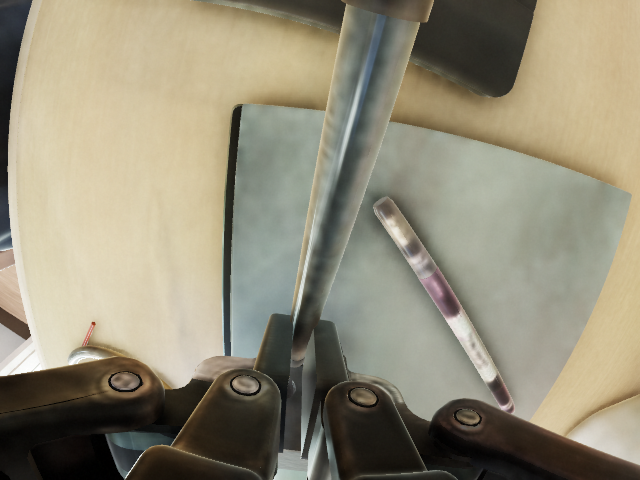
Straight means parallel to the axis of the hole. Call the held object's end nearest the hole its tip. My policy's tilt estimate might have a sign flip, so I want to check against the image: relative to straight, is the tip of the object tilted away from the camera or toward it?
The tip is tilted away from the camera.
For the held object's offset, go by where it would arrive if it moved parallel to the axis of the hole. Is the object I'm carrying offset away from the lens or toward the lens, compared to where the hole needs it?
It's offset away from the lens.
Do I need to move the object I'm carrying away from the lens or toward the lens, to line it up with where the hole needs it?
I need to move it toward the lens.
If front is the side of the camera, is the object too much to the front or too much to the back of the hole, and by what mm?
Too much to the back, 2.6 mm.
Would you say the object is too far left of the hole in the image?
No
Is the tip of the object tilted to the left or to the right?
The tip is tilted to the left.
